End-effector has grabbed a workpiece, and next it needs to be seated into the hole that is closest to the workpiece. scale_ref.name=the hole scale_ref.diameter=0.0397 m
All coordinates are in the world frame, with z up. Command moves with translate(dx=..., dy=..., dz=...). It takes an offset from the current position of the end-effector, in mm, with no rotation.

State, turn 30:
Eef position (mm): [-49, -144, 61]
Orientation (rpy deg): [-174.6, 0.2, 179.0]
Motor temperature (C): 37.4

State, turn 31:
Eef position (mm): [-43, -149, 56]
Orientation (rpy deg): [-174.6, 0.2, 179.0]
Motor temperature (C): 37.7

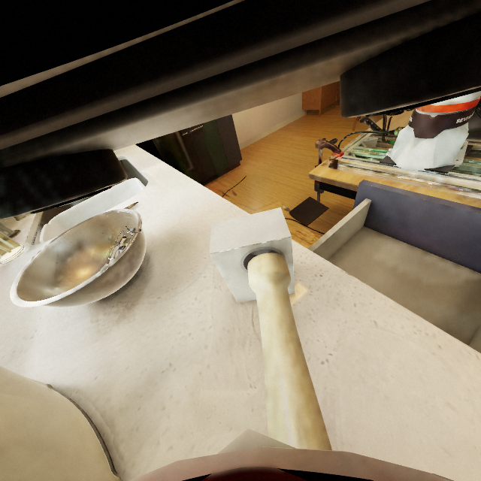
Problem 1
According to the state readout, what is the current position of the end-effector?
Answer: [-43, -149, 56]
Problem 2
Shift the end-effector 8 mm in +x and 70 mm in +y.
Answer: translate(dx=8, dy=70, dz=0)
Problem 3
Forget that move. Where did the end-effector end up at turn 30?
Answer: [-49, -144, 61]
